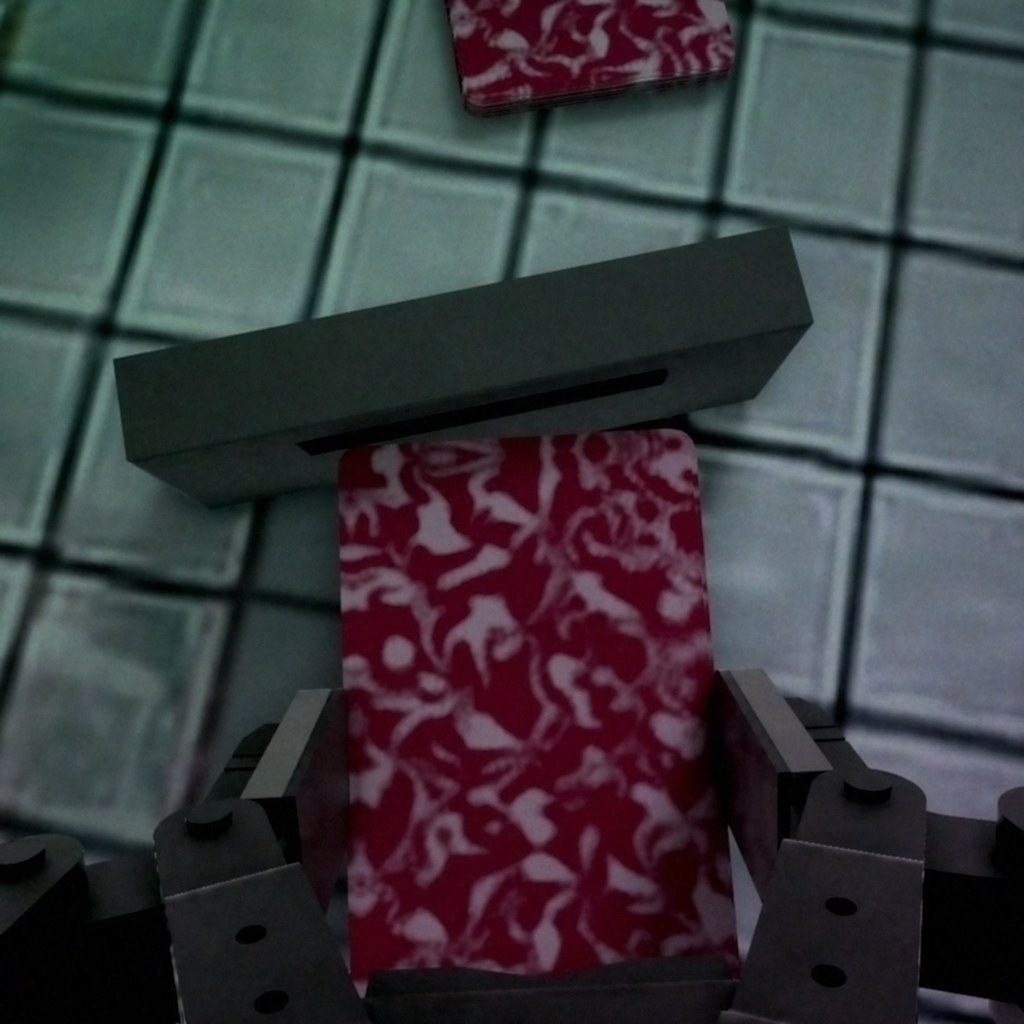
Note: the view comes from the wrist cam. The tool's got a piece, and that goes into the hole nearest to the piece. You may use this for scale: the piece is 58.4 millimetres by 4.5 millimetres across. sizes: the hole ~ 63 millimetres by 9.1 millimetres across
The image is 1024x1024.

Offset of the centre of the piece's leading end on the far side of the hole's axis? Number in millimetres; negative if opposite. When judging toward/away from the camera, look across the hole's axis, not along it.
-2

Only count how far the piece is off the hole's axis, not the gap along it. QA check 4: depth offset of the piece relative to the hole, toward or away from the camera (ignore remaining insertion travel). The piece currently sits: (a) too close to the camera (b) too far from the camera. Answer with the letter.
a
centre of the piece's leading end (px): (516, 439)
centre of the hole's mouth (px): (485, 412)
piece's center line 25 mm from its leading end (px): (524, 590)
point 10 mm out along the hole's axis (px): (497, 469)
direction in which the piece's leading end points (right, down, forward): [-0.05, -0.98, 0.18]
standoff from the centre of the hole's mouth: 6 mm
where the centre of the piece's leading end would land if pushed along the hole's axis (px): (509, 405)
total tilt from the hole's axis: 9°
